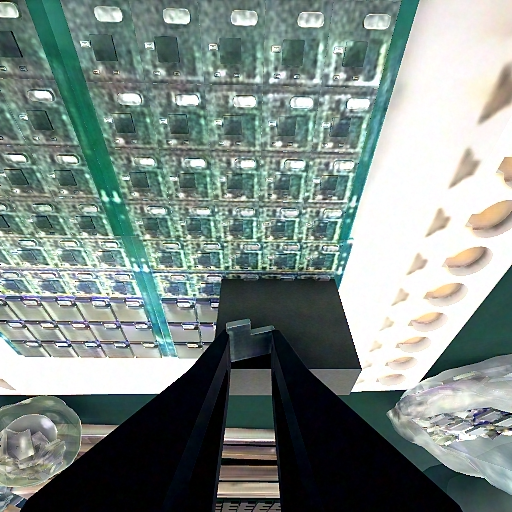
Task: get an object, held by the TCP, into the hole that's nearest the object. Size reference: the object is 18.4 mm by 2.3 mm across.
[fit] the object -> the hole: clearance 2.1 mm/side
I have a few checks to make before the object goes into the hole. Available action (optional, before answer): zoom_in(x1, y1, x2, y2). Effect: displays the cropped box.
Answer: zoom_in(200, 290, 340, 430)
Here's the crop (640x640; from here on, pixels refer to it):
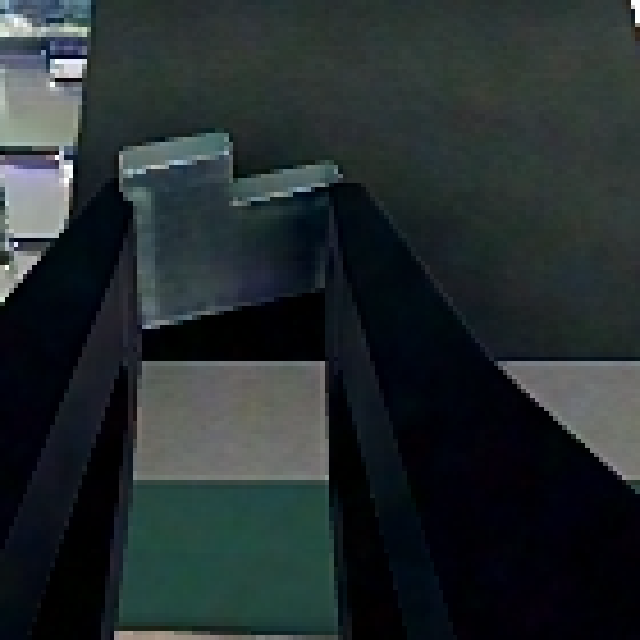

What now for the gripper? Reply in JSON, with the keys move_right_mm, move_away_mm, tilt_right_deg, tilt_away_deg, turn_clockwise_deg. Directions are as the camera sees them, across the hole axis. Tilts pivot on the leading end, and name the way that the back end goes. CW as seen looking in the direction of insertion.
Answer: {"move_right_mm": 3.7, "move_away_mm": 2.5, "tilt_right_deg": 0, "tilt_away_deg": -8, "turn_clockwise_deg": 15}

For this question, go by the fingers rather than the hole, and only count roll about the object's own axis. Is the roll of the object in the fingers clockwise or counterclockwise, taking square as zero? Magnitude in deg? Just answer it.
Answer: Counterclockwise, 15°

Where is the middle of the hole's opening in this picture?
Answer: [274, 297]

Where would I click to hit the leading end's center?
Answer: [233, 300]

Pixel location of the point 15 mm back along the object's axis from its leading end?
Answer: [233, 184]

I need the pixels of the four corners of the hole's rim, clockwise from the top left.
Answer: [153, 265], [393, 265], [399, 330], [150, 330]

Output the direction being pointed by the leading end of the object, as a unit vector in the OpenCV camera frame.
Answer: [-0.01, 0.84, 0.55]

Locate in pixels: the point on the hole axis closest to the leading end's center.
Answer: [275, 275]

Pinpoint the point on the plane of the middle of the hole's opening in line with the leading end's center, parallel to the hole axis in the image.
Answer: [233, 321]
